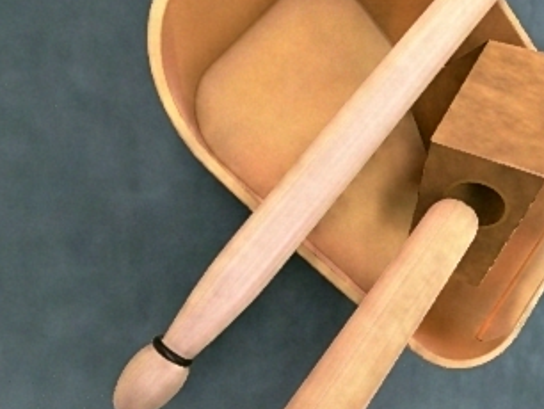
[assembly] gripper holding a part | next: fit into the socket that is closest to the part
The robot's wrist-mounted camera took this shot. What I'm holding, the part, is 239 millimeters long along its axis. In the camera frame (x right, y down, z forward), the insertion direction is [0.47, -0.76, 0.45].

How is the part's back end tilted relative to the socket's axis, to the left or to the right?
Left

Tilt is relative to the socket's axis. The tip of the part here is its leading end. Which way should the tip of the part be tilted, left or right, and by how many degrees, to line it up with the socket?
Left, 7 degrees

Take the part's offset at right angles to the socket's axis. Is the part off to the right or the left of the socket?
It's off to the left.

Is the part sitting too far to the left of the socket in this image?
Yes

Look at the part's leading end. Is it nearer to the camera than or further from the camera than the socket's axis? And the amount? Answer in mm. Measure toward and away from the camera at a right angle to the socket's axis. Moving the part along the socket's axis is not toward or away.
Further, 2.7 mm

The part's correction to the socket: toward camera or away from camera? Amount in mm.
Toward camera, 2.7 mm.
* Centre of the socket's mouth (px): (474,205)
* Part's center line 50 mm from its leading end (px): (369,344)
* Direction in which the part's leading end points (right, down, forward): [0.57, -0.70, 0.42]
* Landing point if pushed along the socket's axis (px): (460,207)
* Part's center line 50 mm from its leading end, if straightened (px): (391,357)
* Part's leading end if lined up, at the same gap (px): (471,212)
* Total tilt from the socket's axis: 7°
